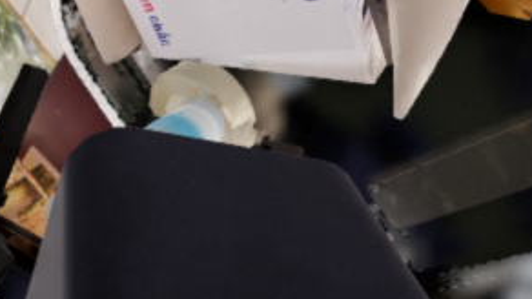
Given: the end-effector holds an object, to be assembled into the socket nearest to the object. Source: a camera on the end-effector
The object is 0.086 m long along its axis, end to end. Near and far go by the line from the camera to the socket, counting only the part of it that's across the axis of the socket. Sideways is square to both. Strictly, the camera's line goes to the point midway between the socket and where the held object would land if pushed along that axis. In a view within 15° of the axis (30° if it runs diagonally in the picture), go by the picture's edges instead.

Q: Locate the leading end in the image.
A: [200, 125]
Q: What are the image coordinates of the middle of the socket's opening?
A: [189, 123]
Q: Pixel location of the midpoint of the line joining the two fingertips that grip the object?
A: [90, 207]
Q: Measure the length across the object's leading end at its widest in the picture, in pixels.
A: 53 px
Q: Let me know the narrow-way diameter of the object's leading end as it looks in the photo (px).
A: 45 px
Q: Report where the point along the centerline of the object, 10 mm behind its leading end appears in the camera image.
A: [189, 133]
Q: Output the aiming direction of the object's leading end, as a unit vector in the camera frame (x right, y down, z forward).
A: [0.46, -0.18, 0.87]
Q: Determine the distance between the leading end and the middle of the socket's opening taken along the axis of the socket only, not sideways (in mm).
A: 10 mm
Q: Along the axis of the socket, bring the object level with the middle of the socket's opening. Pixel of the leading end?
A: [214, 114]
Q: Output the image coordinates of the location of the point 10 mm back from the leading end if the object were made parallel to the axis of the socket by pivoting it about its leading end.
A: [184, 136]
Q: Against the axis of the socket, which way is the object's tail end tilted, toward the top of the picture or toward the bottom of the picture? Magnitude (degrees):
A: Up, 0.6°
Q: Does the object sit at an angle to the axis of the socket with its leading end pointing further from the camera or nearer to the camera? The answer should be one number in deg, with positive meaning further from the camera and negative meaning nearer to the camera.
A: +18.2
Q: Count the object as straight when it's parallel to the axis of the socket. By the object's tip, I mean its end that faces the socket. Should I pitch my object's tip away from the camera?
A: No.
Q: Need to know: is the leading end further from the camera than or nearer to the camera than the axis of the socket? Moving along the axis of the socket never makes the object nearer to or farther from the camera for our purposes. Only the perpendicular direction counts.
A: Nearer
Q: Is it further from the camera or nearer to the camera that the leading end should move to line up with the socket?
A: Further
